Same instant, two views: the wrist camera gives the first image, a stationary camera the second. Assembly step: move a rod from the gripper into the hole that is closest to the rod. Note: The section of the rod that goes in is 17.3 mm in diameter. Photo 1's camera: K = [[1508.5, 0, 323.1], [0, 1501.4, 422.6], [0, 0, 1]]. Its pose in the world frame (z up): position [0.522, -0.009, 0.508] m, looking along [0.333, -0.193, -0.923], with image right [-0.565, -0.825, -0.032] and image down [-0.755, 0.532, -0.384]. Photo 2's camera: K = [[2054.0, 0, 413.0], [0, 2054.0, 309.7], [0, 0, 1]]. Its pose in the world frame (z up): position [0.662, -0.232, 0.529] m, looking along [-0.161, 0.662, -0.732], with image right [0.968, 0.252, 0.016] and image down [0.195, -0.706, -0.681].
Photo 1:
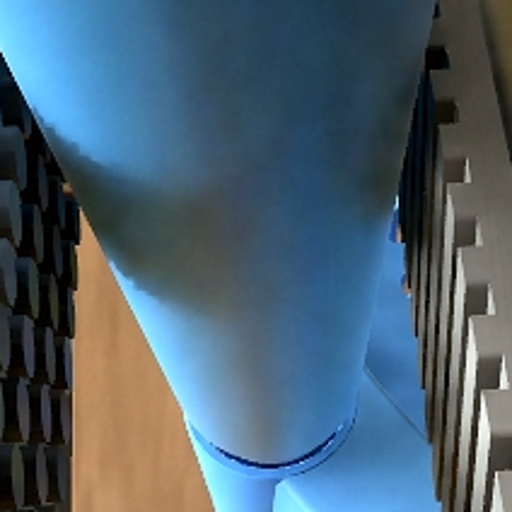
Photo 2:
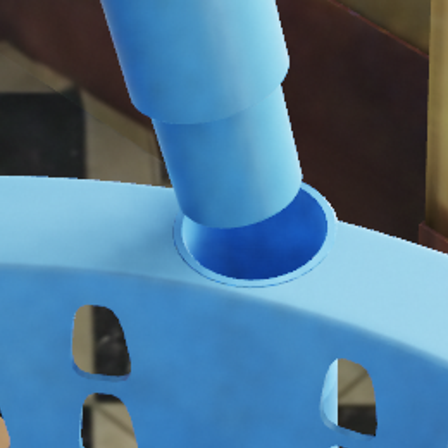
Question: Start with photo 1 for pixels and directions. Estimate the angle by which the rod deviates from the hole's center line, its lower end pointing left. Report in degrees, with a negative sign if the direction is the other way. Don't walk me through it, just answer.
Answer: 0
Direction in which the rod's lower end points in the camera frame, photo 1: [-0.01, 0.16, 0.99]
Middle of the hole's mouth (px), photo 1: (271, 397)
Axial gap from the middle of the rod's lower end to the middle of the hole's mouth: 5 mm
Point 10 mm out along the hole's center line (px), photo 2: (251, 174)

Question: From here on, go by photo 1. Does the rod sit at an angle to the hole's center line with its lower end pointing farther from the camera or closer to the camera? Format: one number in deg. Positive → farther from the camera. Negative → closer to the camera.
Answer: 14

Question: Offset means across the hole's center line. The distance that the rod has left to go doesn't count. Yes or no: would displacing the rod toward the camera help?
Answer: No
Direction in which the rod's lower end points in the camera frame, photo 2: [0.17, 0.77, 0.61]
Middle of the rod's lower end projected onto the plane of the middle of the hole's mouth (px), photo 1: (273, 413)
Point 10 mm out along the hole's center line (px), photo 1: (266, 365)
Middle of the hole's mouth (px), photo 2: (254, 227)
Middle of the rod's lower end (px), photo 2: (240, 191)
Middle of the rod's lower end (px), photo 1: (271, 396)
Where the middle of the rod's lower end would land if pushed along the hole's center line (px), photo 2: (242, 220)

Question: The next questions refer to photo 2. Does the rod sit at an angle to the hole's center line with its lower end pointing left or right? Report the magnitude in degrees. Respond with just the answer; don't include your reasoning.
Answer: 10° right

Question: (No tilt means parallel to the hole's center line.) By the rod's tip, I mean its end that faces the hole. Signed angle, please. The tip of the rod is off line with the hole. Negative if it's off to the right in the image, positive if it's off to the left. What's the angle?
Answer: -10°
